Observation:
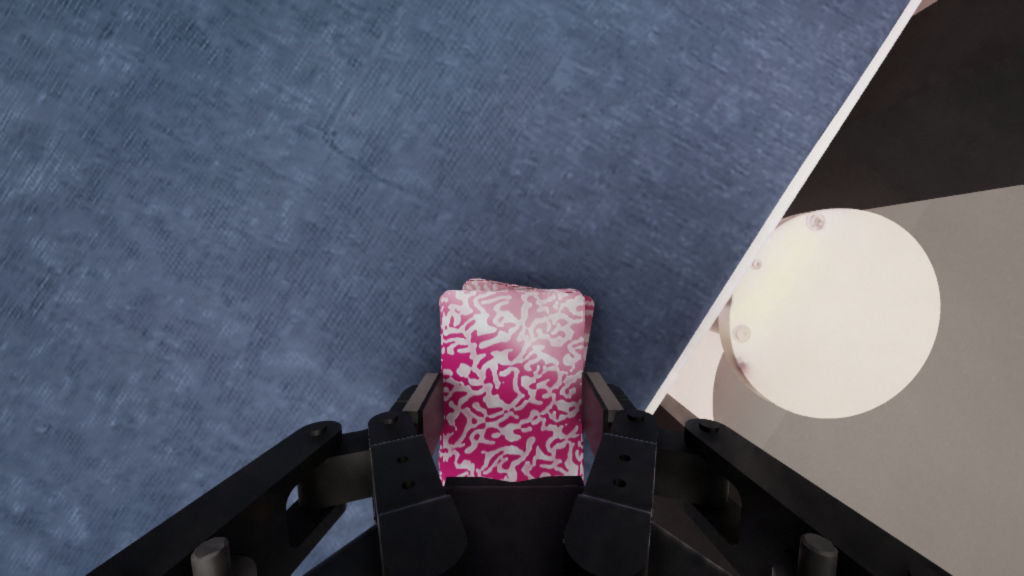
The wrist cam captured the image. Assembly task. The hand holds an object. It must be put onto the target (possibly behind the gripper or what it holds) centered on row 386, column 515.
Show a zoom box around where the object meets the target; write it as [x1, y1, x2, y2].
[340, 180, 710, 550]
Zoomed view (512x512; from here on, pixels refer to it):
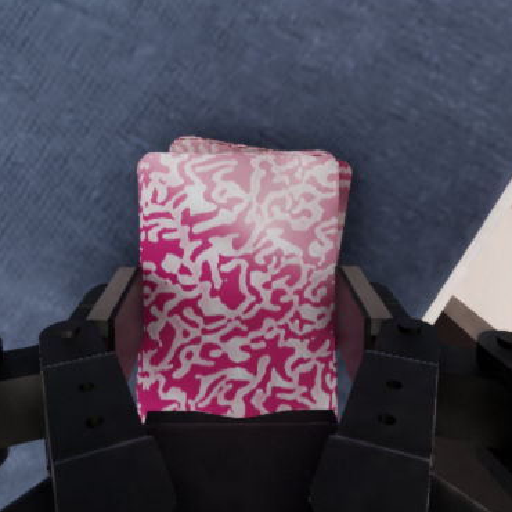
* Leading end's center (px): (241, 294)
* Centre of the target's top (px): (242, 286)
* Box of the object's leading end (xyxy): [140, 148, 338, 434]
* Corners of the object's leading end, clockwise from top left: (140, 153), (334, 148), (338, 429), (151, 434)
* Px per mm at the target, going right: 3.1
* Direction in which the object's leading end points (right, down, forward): [-0.01, -0.06, 1.00]
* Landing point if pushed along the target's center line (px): (241, 287)
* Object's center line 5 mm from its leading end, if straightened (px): (242, 300)
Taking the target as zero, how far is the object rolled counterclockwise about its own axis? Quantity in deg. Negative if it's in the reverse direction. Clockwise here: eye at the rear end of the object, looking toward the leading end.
10
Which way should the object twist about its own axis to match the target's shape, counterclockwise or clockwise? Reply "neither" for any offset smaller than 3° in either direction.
Clockwise
